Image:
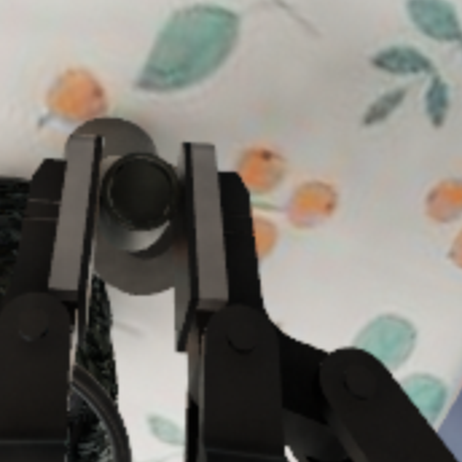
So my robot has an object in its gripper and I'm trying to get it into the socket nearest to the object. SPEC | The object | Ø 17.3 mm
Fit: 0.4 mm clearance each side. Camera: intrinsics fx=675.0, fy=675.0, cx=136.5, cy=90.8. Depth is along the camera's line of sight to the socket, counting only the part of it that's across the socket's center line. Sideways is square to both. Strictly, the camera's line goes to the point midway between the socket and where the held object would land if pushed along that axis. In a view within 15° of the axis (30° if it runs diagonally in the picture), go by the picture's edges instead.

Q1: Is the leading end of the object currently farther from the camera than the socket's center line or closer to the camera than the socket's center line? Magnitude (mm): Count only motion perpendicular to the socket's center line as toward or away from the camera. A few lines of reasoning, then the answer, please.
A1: Leading end at [131, 216], socket at [147, 227]
Gap along the axis ≈ 17.6 mm
Pushed straight in, it lands at [113, 209]
Its miss has a component of 38.6 px closer to the camera
Scale that way ≈ 3.39 px/mm
Offset = 38.6 / 3.39 = 11.4 mm
Answer: Closer, 11.4 mm
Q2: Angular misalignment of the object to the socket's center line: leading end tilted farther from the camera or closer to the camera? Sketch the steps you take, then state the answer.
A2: Leading end at [131, 216]
30 mm back along its center line: [138, 198]
If it were straight, that would be at [172, 232]
The difference has a component of 41.1 px closer to the camera
At about 4.45 px/mm, that's 41.1 / 4.45 = 9.2 mm
Its rear end leans asin(9.2 / 30) = 18° that way, so its leading end points farther from the camera
Answer: Farther
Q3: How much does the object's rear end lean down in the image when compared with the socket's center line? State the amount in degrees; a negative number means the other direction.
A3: -8
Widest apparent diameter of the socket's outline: 65 px
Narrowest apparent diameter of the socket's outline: 60 px
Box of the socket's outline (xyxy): [116, 195, 177, 259]
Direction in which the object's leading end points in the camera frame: [-0.06, 0.31, 0.95]
